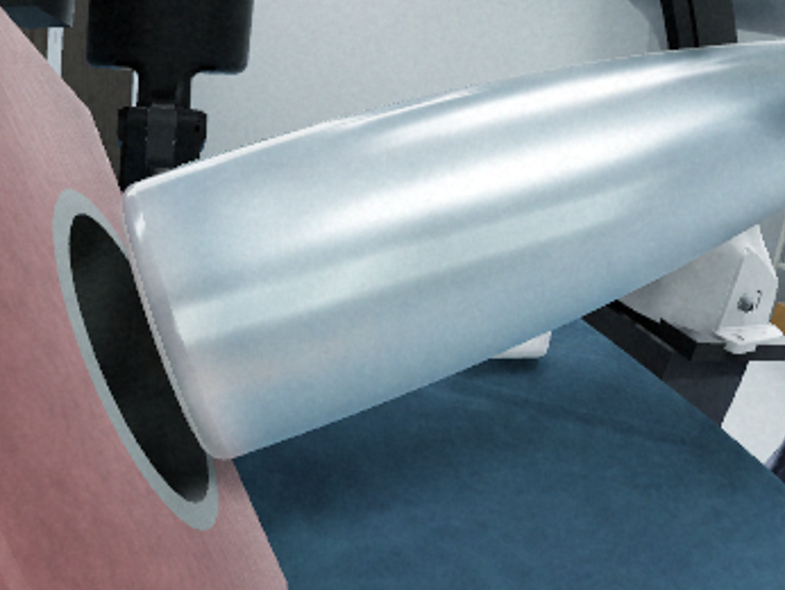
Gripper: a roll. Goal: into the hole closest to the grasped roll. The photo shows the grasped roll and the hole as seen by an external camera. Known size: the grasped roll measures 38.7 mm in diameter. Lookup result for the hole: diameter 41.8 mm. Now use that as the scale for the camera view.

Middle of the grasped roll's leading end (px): (163, 327)
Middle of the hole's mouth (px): (146, 355)
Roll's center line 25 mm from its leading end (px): (338, 266)
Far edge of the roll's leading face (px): (172, 325)
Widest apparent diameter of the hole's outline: 313 px
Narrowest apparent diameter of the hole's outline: 75 px
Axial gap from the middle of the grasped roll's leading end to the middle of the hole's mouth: 3.9 mm
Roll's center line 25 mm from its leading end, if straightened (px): (337, 253)
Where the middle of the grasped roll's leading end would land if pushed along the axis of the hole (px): (137, 338)
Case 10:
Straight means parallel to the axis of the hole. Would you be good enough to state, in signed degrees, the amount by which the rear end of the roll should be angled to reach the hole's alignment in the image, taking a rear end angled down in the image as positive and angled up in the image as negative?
-4°
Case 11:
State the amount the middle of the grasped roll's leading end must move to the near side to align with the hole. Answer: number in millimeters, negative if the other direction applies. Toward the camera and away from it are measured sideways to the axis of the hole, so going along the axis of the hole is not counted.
-0.7
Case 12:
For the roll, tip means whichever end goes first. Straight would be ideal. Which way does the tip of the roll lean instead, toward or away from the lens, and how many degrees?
Toward the lens, 6°
